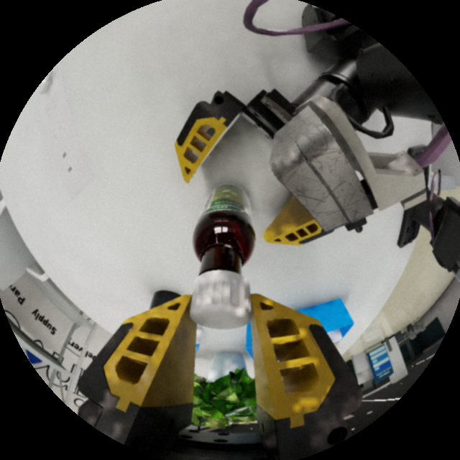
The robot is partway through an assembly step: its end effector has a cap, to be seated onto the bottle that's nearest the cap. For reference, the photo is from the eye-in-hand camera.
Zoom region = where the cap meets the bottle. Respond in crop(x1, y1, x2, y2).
crop(170, 220, 290, 340)
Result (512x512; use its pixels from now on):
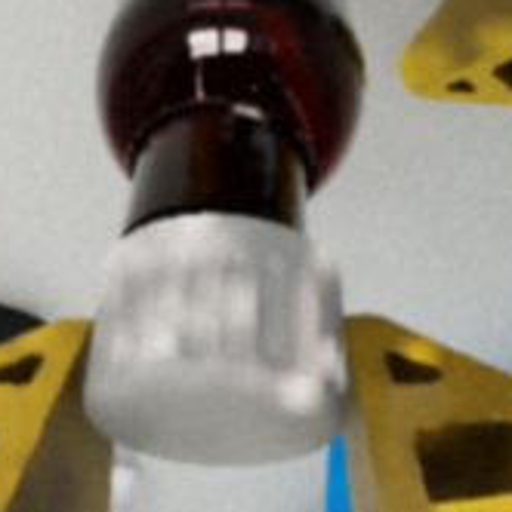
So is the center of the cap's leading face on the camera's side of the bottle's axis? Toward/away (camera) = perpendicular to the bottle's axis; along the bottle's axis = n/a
yes
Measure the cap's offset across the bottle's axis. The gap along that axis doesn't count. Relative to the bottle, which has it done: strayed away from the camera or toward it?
toward
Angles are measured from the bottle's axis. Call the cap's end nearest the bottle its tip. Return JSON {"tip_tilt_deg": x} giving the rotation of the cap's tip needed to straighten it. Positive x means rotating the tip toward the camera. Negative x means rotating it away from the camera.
{"tip_tilt_deg": -5}
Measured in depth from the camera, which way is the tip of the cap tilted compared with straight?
Toward the camera
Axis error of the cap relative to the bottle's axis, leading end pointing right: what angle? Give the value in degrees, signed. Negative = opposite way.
-1
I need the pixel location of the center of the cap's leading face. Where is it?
(222, 285)
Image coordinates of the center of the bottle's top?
(211, 269)
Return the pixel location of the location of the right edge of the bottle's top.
(308, 277)
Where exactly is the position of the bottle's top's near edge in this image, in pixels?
(216, 202)
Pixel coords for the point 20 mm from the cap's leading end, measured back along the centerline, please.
(213, 432)
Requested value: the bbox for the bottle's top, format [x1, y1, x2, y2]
[116, 202, 308, 323]
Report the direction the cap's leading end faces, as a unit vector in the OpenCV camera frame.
[0.02, -0.61, 0.79]
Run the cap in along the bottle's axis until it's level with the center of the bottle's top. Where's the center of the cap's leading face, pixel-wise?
(225, 256)
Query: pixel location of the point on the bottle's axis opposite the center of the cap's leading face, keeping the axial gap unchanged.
(208, 298)
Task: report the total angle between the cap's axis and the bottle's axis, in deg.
5°
